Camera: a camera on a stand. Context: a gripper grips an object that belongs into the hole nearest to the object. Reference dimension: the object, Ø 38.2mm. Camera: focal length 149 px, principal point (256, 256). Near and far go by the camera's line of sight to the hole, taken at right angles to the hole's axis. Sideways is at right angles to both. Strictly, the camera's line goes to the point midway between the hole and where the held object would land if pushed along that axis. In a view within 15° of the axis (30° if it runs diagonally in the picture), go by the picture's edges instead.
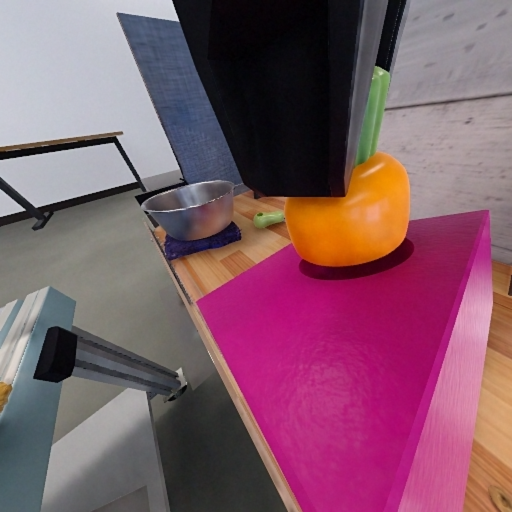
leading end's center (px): (342, 237)
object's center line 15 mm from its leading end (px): (335, 201)
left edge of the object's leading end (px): (296, 247)
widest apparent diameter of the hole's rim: 117 px
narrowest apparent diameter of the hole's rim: 40 px
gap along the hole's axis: 7.3 mm
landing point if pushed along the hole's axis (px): (346, 253)
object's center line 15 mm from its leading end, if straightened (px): (332, 200)
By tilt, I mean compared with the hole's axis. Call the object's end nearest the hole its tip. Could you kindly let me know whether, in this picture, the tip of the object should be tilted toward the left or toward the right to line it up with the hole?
The tip should be tilted toward the right.
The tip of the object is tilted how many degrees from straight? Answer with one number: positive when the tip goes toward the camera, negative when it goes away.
-14°
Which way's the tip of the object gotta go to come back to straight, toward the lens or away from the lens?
Toward
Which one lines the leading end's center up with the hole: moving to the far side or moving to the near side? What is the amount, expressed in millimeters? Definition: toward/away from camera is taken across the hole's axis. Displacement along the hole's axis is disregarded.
near side, 0.8 mm
